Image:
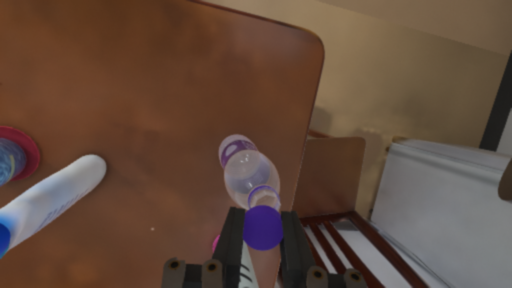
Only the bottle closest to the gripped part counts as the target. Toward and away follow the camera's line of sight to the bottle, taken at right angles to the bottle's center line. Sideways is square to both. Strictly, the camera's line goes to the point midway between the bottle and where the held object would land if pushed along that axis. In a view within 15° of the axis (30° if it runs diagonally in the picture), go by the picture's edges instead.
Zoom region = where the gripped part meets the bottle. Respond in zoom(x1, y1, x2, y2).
zoom(200, 170, 300, 270)
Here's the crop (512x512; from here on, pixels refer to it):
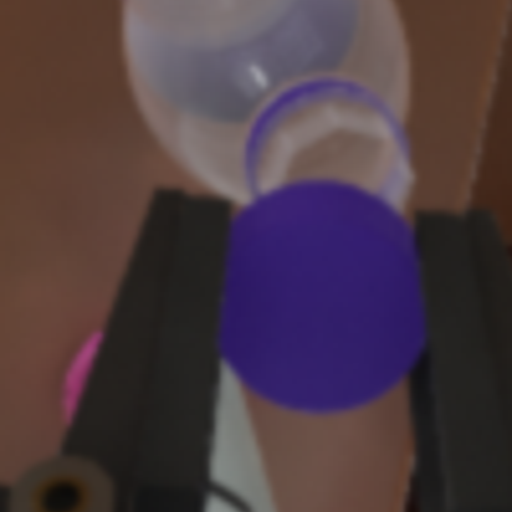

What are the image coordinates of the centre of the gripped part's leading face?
(319, 276)

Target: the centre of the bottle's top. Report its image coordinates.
(342, 190)

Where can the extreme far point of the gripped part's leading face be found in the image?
(360, 362)

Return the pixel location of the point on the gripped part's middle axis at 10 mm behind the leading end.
(319, 313)

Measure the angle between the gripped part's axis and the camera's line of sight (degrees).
31°

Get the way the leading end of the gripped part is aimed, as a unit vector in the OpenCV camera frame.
[0.02, -0.21, 0.98]

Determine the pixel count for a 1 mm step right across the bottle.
5.5

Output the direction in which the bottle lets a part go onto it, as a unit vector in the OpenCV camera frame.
[-0.21, -0.21, 0.96]

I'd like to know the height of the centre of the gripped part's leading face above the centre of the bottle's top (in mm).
29.5 mm

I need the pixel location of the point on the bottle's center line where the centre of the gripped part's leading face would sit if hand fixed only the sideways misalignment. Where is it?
(391, 278)

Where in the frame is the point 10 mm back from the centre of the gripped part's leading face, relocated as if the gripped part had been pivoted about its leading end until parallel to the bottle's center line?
(335, 313)

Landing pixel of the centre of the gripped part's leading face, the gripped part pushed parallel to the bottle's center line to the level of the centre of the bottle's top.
(279, 187)

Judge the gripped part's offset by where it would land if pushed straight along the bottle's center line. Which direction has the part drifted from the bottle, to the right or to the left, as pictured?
It has drifted to the left.

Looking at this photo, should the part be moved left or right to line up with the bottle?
It should be moved right.

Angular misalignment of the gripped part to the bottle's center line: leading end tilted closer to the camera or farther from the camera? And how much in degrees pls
farther, 6°

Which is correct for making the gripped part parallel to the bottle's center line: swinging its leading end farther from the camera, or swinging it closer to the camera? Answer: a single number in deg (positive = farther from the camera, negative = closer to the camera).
-6

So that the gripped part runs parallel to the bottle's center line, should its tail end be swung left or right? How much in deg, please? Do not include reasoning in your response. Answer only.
right, 12°

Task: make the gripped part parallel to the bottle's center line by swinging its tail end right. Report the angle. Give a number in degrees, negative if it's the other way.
+12

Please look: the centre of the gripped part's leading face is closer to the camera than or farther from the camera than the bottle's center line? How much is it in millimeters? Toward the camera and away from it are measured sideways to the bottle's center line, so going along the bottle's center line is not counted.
closer, 6.5 mm
